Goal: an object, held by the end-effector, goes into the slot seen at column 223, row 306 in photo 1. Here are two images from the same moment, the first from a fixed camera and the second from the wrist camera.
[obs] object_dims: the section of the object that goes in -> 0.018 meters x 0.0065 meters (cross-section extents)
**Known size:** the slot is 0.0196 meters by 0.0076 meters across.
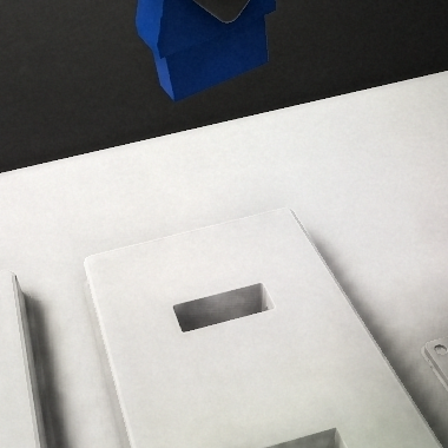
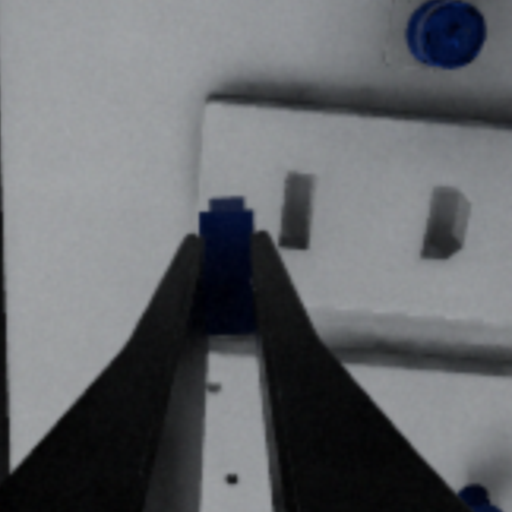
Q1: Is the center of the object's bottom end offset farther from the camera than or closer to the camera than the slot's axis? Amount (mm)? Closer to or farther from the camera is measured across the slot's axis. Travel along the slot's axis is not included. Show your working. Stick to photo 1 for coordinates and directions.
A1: Photo 1: leading end at (214, 73), slot at (223, 306)
Photo 2: leading end at (230, 241), slot at (297, 211)
Let g be the gap along the axis, d the offset away from photo 1's camera, and s the offset to the right in photo 1
s ≈ -0.3 mm
In photo 1 it looks 40.6 mm out along the axis: 0.66 g + 0.75 d = 40.6
In photo 2 it looks 2.6 mm out along the axis: 0.28 g - 0.56 d - 0.78 s = 2.6
Solving: g = 42.3 mm, d = 16.9 mm
Final answer: farther, 16.9 mm

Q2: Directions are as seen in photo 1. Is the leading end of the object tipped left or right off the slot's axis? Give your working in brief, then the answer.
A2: Leading end at (214, 73)
10 mm back along its center line: (205, 20)
If it were straight, that would be at (212, 17)
The difference has a component of 6.4 px left
At about 6.17 px/mm, that's 6.4 / 6.17 = 1.0 mm
Its rear end leans asin(1.0 / 10) = 6° that way, so its leading end points right
Final answer: right

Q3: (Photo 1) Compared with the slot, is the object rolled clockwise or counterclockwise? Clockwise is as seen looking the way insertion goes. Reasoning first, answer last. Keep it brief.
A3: Across its leading end, its midline runs from (167, 93) to (259, 53)
Matched to the slot, that would run from (165, 89) to (262, 57)
So it's rolled about 8° counterclockwise
Final answer: counterclockwise

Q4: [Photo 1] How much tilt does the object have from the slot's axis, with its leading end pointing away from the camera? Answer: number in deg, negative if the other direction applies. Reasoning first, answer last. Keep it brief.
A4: Leading end at (214, 73)
10 mm back along its center line: (205, 20)
If it were straight, that would be at (212, 17)
The difference has a component of 1.8 px closer to the camera
At about 2.79 px/mm, that's 1.8 / 2.79 = 0.6 mm
Its rear end leans asin(0.6 / 10) = 3° that way, so its leading end points farther from the camera
Final answer: 3
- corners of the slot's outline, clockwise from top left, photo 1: (172, 305), (262, 282), (275, 307), (182, 332)
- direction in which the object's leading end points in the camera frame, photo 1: [0.20, 0.63, 0.75]
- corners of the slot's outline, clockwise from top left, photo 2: (287, 171), (318, 173), (308, 250), (278, 247)
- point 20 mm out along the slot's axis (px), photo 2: (303, 236)
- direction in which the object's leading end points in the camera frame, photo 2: [-0.01, -0.48, 0.87]
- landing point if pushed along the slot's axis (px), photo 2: (234, 187)
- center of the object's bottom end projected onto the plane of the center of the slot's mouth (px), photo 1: (220, 249)
